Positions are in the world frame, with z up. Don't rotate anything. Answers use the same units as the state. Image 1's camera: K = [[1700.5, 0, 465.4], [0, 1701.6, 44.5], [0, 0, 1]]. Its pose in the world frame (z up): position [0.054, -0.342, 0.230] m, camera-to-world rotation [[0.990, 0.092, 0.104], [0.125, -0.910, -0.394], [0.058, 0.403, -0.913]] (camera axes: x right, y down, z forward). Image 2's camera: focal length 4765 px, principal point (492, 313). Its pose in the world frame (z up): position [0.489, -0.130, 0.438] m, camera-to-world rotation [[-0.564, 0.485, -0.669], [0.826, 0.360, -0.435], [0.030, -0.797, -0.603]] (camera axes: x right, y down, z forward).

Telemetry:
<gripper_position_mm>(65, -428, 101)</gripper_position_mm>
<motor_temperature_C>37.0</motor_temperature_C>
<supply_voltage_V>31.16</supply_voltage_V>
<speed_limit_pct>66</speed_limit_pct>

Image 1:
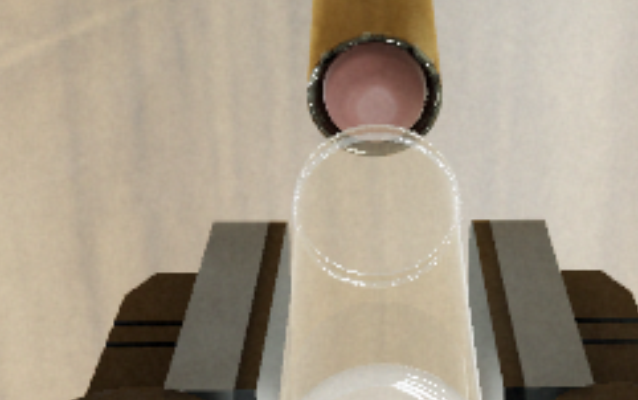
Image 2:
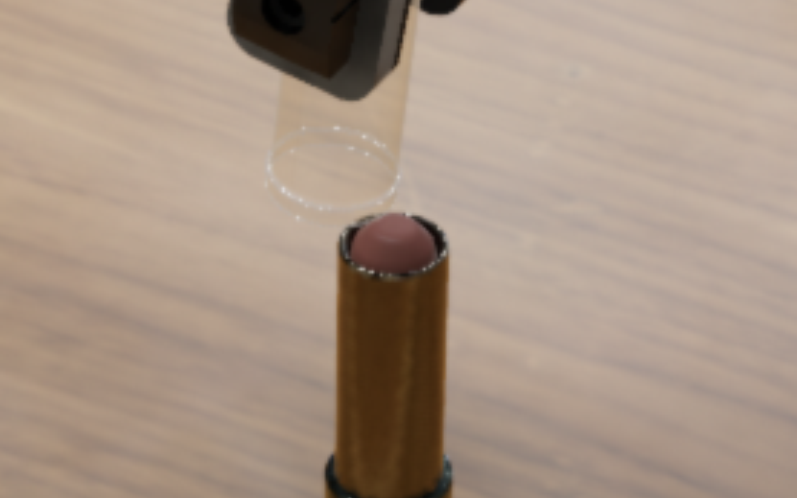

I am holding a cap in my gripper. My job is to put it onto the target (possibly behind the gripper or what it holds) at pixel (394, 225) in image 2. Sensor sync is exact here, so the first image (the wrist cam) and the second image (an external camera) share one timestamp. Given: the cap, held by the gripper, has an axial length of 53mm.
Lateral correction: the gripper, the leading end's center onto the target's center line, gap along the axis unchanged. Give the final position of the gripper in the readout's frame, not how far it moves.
(64, -418, 101)
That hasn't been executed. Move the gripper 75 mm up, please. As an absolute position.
(65, -428, 176)
